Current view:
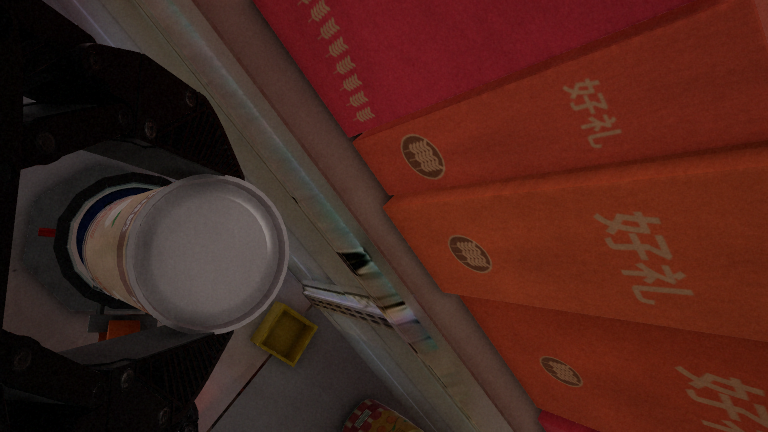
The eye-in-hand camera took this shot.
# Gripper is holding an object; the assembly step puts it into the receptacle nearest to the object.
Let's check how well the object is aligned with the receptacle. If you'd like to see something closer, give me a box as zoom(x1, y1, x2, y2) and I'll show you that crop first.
zoom(0, 80, 300, 380)
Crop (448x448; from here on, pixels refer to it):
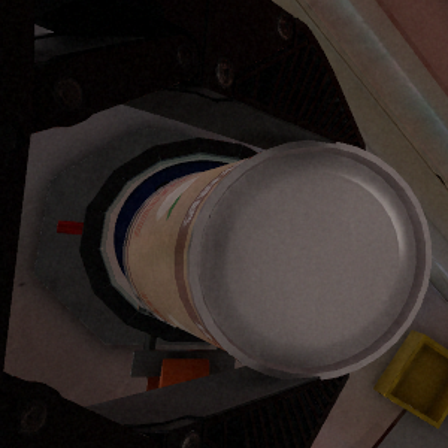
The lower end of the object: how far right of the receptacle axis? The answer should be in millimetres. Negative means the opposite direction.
4
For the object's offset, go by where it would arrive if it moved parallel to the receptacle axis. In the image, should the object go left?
Yes
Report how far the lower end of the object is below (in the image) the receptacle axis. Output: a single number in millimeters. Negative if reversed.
4
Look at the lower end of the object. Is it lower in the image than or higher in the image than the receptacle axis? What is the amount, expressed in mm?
lower, 4 mm
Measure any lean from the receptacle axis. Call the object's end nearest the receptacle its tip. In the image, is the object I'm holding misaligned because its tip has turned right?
No
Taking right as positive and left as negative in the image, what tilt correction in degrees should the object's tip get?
8°
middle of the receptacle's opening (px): x=206, y=239
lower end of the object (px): x=219, y=251
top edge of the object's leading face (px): x=222, y=170
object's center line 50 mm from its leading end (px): x=259, y=254
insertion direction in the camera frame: [-0.55, 0.04, 0.84]
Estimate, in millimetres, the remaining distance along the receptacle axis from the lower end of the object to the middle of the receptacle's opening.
Can't tell exactly when looking along the axis: roughly 0 to 13 mm. A look from the side would settle it.
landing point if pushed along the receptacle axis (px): x=218, y=251
